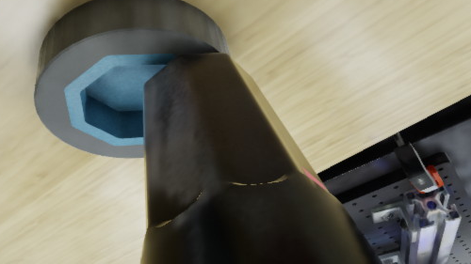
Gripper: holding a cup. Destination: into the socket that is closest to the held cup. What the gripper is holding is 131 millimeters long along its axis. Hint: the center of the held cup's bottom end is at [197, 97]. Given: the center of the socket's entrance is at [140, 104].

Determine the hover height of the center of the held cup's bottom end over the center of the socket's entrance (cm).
0.68 cm
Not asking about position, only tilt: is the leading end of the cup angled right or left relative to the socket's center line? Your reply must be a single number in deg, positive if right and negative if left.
-3.9
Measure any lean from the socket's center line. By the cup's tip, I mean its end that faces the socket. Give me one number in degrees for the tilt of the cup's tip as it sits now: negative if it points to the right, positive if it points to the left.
+3.9°
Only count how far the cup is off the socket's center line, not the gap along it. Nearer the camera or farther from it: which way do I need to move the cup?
Farther from it.
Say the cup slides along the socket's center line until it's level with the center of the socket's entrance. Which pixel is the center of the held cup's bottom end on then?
[195, 86]
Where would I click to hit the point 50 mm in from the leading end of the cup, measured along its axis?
[224, 181]
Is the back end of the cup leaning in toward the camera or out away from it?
toward
